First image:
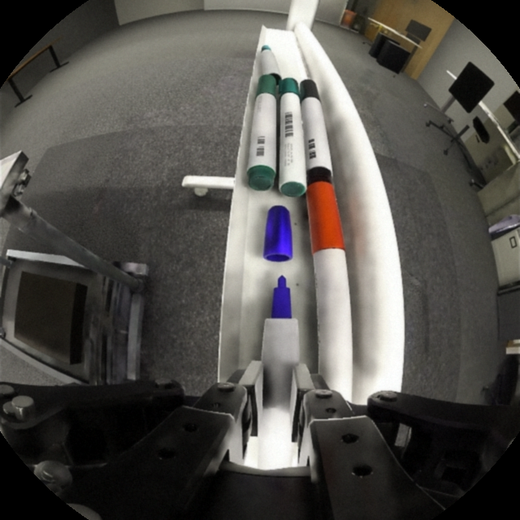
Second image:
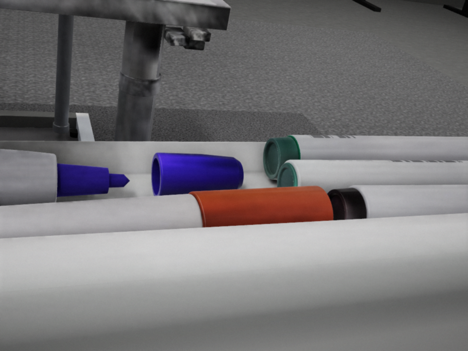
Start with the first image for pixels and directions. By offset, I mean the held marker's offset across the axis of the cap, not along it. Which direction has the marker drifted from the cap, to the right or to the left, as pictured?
It has drifted to the right.

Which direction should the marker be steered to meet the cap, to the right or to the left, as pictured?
It should be steered to the left.

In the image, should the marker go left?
Yes

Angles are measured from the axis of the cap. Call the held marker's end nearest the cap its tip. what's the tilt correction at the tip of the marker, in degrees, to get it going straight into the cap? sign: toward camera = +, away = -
+2°

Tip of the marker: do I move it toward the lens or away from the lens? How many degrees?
Toward the lens, 2°
